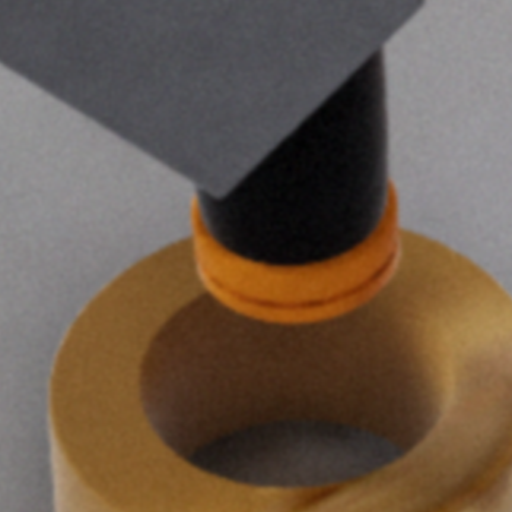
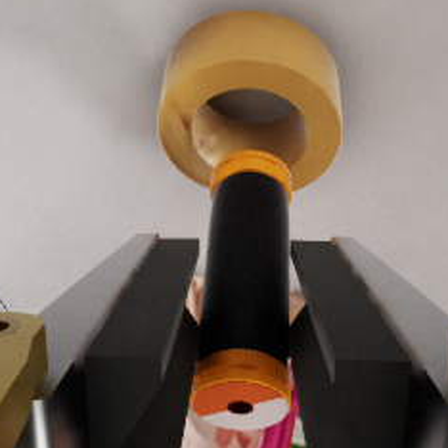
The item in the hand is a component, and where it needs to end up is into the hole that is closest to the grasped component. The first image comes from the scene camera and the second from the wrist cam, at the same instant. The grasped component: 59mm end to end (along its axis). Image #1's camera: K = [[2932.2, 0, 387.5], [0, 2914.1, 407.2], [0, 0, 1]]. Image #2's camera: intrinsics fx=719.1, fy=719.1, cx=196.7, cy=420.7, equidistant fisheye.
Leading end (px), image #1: (298, 254)
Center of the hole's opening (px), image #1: (296, 374)
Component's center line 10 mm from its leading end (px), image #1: (290, 169)
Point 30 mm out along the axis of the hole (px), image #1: (294, 119)
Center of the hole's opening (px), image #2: (250, 135)
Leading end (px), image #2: (251, 178)
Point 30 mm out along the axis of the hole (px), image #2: (246, 231)
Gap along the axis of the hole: 14 mm
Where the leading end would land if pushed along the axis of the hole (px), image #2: (252, 136)
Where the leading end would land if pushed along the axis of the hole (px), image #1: (299, 368)
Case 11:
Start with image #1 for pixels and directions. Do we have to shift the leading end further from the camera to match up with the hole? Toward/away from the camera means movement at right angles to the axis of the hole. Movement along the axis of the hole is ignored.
No
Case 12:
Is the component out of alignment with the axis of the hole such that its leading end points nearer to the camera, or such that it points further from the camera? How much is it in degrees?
1.5° further
